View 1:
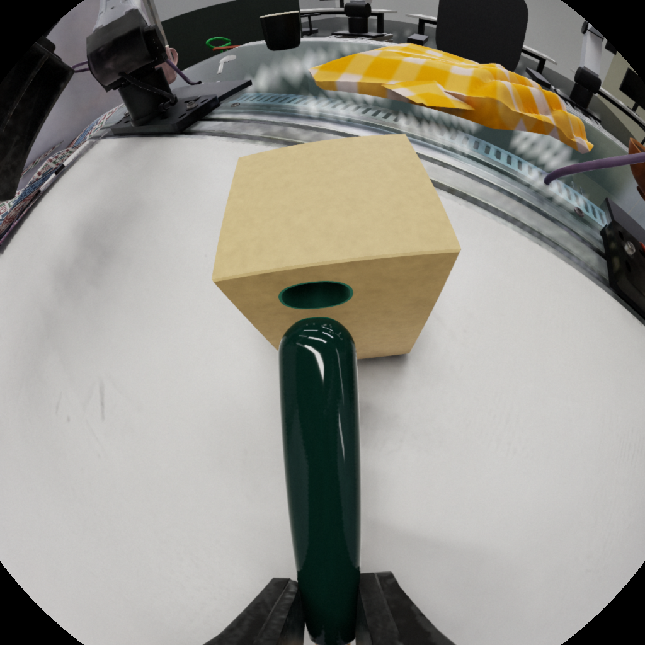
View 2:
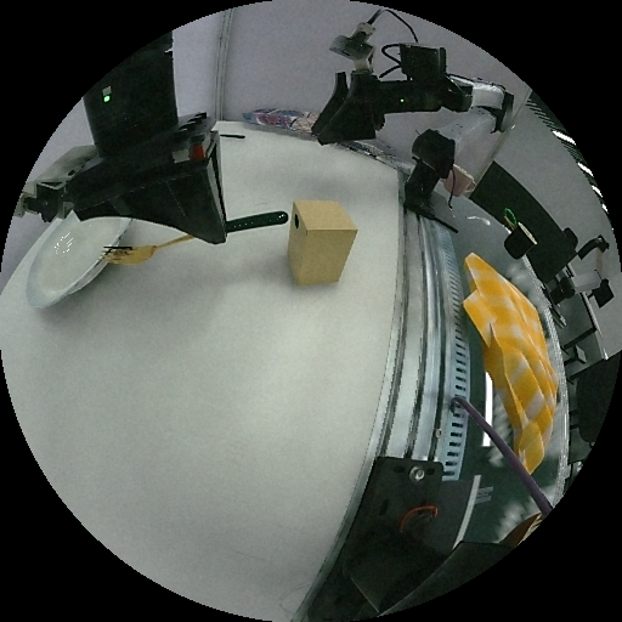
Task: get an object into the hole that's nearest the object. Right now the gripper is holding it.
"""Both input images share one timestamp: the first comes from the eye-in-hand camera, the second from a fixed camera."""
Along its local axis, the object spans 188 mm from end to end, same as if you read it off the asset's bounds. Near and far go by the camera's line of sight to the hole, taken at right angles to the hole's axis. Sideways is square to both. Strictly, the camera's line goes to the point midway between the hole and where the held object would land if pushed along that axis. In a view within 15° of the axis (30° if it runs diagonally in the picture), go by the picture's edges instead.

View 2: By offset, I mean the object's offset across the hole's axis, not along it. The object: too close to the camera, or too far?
Too close
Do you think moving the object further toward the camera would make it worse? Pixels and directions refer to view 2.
Yes
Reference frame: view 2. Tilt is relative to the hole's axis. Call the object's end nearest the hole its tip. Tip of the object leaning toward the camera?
Yes
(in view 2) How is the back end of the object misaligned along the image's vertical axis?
Tilted down
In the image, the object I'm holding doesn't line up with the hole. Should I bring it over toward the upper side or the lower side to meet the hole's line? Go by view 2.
lower
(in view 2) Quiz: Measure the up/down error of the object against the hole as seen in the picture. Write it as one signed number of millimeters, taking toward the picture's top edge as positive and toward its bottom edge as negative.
+4.6 mm
